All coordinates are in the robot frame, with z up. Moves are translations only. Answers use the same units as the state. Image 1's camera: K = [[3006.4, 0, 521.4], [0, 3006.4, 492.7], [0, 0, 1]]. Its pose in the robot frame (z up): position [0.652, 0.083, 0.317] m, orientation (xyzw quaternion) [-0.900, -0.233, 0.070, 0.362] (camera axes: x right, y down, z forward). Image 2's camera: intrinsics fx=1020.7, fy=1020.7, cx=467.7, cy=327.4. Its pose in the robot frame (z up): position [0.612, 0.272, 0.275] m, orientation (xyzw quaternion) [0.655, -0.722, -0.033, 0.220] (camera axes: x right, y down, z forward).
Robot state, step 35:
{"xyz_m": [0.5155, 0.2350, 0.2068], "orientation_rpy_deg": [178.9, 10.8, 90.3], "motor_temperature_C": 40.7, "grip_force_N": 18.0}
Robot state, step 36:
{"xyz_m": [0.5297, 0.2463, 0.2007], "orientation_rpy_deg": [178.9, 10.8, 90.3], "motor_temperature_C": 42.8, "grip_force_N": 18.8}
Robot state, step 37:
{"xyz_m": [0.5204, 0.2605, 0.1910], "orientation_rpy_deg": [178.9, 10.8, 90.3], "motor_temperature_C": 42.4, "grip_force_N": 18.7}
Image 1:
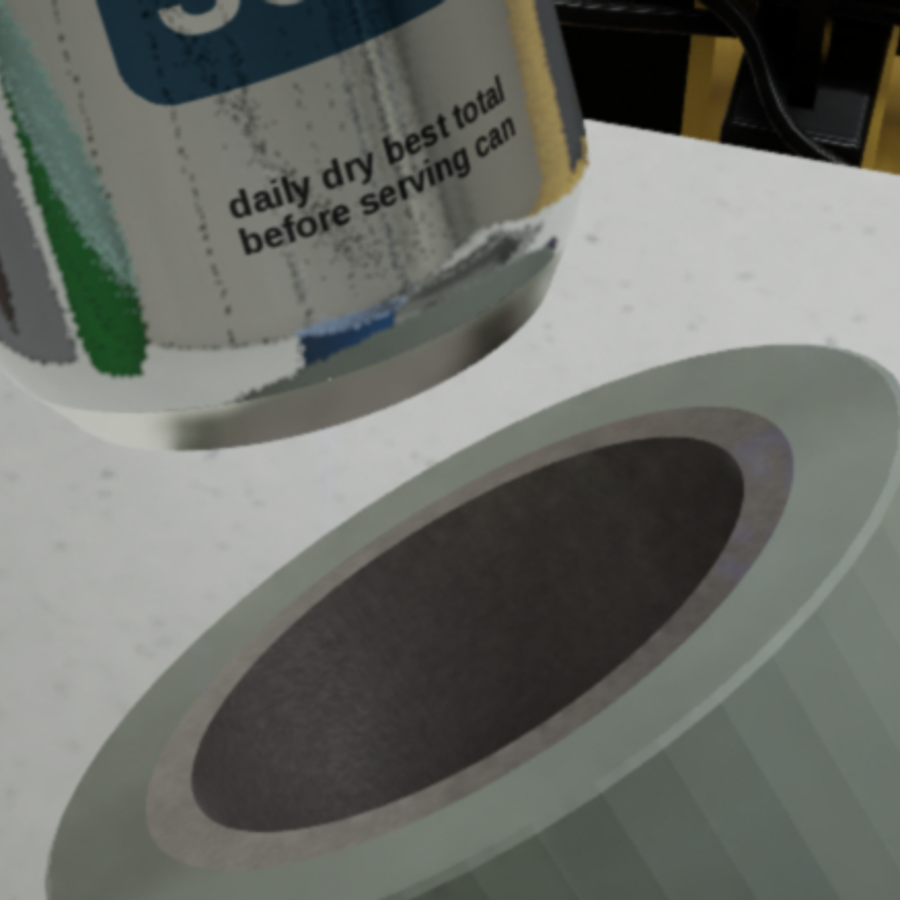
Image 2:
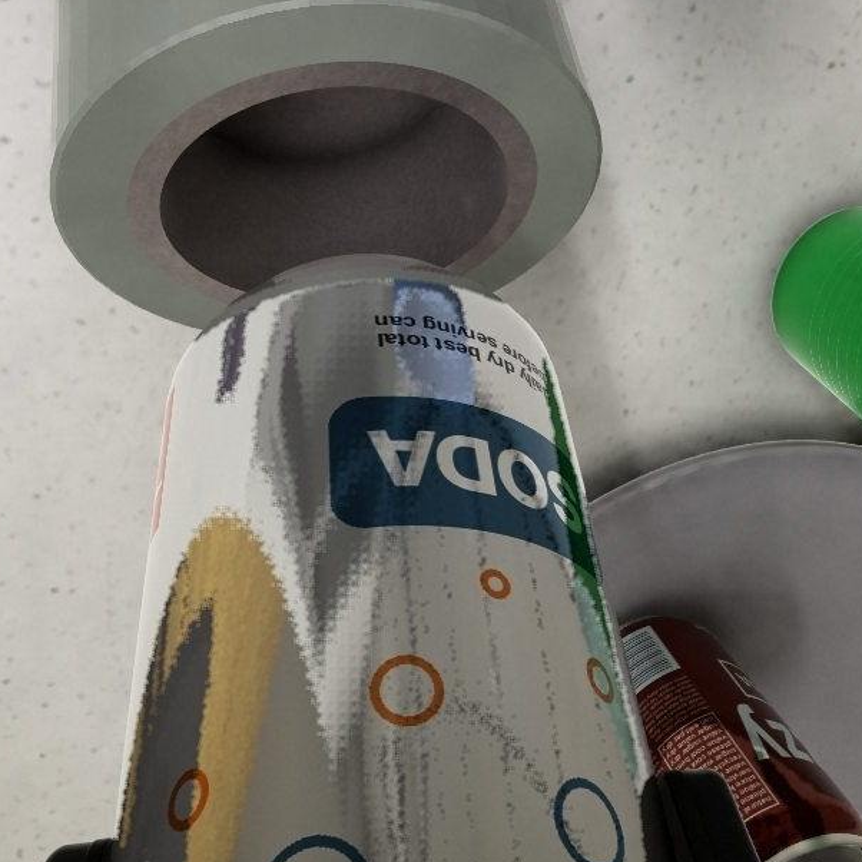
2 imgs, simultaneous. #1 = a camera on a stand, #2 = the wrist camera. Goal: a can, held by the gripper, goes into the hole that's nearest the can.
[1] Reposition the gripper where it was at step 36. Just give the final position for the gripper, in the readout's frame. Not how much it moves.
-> [0.5297, 0.2463, 0.2007]
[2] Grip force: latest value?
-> 18.7 N
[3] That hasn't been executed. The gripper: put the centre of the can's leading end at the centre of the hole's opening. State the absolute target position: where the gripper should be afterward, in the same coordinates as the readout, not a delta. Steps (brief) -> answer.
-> Now at [0.5204, 0.2605, 0.1910]
Move by [0.0181, -0.0024, -0.0277]
x: 0.5204 + 0.0181 = 0.5385
y: 0.2605 - 0.0024 = 0.2581
z: 0.1910 - 0.0277 = 0.1633
Final answer: [0.5385, 0.2581, 0.1633]
